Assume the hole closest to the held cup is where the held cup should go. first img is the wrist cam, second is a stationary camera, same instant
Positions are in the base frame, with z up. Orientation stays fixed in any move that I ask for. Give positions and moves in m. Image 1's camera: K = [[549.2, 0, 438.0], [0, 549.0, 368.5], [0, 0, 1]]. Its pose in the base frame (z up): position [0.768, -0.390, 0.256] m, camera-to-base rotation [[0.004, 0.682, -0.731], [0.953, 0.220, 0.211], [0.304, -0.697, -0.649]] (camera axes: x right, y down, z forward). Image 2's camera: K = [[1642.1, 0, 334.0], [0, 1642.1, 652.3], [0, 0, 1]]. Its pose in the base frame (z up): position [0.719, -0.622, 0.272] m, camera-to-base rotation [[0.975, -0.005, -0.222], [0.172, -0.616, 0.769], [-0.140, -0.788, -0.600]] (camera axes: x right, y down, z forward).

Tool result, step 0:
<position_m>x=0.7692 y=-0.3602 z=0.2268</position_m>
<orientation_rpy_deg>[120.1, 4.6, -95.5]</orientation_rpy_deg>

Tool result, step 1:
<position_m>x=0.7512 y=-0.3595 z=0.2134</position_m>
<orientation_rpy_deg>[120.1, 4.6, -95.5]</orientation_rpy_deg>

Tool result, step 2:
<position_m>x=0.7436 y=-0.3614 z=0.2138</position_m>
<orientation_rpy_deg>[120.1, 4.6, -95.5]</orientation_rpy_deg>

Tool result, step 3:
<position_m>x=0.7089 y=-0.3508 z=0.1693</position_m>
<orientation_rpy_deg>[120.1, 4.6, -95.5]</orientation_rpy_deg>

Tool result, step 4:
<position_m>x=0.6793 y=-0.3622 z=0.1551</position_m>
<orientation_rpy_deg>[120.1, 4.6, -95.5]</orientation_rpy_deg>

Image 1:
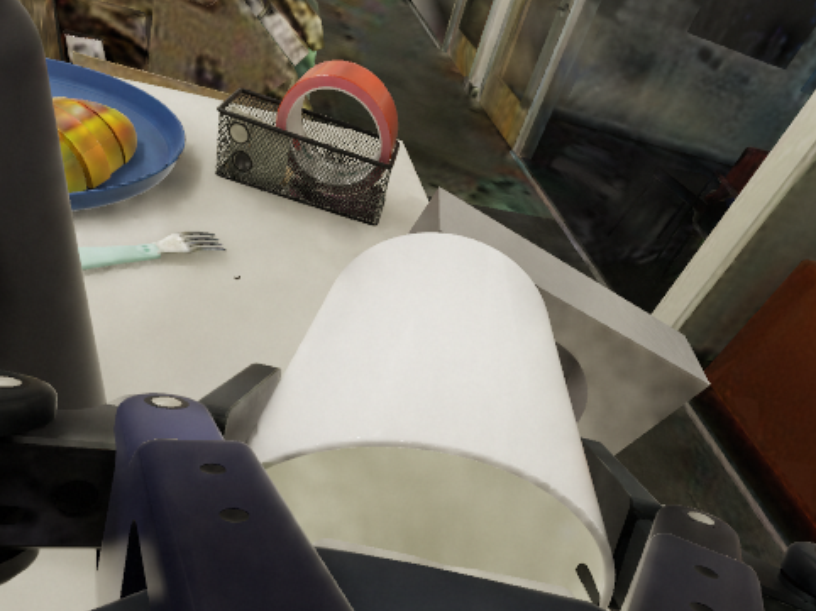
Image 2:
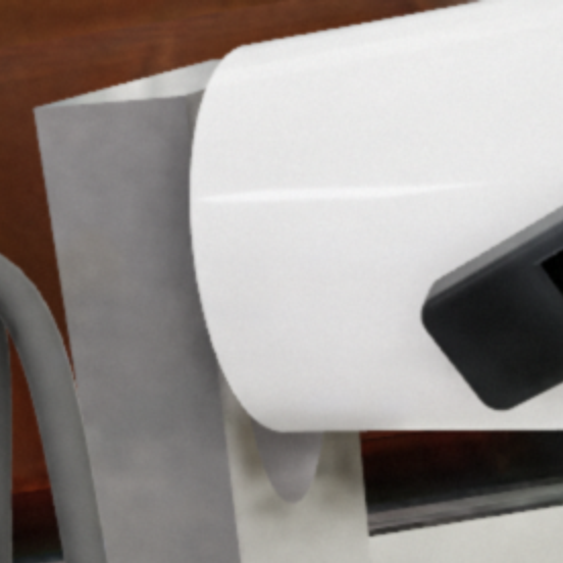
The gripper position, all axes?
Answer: x=0.6793 y=-0.3622 z=0.1551

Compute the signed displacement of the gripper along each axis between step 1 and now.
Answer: x=-0.0719 y=-0.0027 z=-0.0583

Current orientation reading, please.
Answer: [120.1, 4.6, -95.5]
